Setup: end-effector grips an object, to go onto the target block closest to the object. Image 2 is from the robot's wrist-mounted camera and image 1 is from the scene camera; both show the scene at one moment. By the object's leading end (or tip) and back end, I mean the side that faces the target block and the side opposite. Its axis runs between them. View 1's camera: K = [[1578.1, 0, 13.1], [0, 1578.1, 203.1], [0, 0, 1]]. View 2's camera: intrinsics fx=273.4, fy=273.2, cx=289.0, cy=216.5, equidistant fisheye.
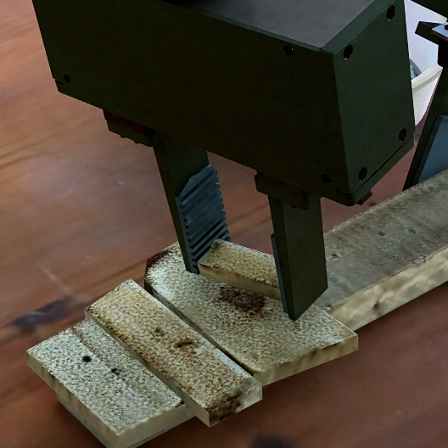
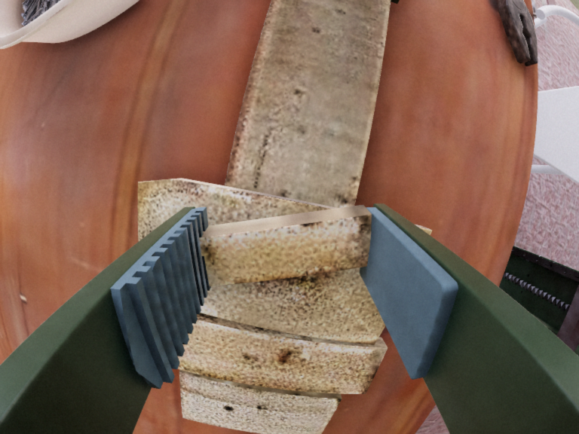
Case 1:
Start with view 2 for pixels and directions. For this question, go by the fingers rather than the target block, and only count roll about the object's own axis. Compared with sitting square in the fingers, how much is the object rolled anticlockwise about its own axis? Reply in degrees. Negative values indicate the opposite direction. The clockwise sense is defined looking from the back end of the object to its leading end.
7

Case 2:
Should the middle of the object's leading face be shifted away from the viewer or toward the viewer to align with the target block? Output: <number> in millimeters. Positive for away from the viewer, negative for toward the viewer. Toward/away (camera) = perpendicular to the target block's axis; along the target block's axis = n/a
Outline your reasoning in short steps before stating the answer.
View 2: leading end at (285, 240), target block at (273, 267)
View 1: leading end at (256, 278), target block at (234, 297)
Let g be the gap along the axis, d the offset away from view 2's camera, and s the offset to the right in view 2
s ≈ 3.3 mm
In view 2 it looks -8.7 mm out along the axis: 0.34 g + 0.94 d - 0.05 s = -8.7
In view 1 it looks 7.9 mm out along the axis: 0.79 g - 0.44 d - 0.43 s = 7.9
Solving: g = 5.6 mm, d = -11.1 mm
Answer: 11.1

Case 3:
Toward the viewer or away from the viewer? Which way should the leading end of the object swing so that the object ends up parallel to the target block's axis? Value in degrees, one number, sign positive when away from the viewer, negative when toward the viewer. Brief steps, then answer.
If it were straight, the object would be seen about 14° from end-on
It's seen about 26° from end-on
Its back end leans 26 - 14 = 12° away from the viewer, so its leading end points toward the viewer
Answer: 12
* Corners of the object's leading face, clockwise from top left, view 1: (219, 250), (315, 281), (296, 307), (200, 275)
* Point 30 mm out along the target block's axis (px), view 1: (231, 242)
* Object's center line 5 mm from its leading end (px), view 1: (254, 270)
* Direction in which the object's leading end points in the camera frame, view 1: [0.26, 0.71, 0.65]
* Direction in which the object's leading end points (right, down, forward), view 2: [-0.03, -0.35, 0.93]
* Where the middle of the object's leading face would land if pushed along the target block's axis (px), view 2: (284, 236)
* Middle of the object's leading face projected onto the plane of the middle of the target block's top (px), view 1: (257, 288)

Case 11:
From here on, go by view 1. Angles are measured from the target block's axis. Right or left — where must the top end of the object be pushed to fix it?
It must be pushed to the right.
